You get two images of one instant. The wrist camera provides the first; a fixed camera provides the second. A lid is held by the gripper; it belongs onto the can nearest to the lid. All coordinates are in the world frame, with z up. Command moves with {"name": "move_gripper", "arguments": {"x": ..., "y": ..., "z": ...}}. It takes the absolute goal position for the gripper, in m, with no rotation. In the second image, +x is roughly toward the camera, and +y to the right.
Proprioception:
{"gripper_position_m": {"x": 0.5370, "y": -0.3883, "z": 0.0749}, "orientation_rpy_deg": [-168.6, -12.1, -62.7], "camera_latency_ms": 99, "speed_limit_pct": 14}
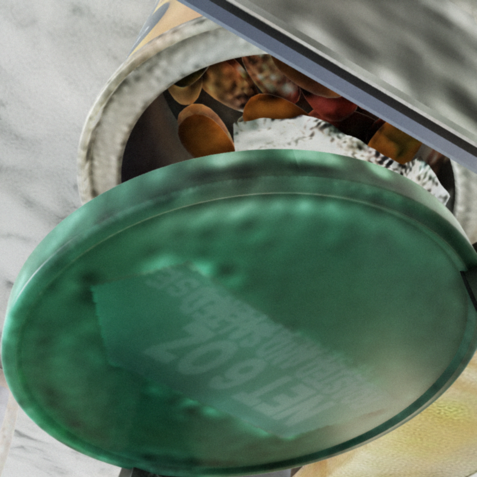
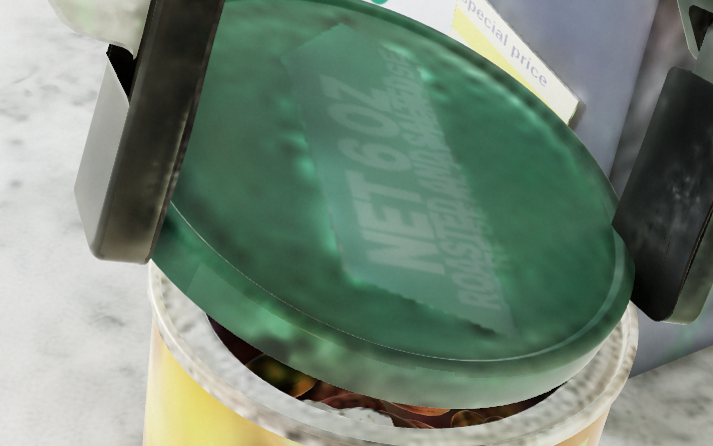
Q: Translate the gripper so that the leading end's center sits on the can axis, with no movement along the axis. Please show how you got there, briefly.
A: Now at {"x": 0.5370, "y": -0.3883, "z": 0.0749}
Move by {"x": -0.0096, "y": 0.0062, "z": 0.0000}
x: 0.5370 - 0.0096 = 0.5274
y: -0.3883 + 0.0062 = -0.3821
z: 0.0749 + 0.0000 = 0.0749
Answer: {"name": "move_gripper", "arguments": {"x": 0.5274, "y": -0.3821, "z": 0.0749}}
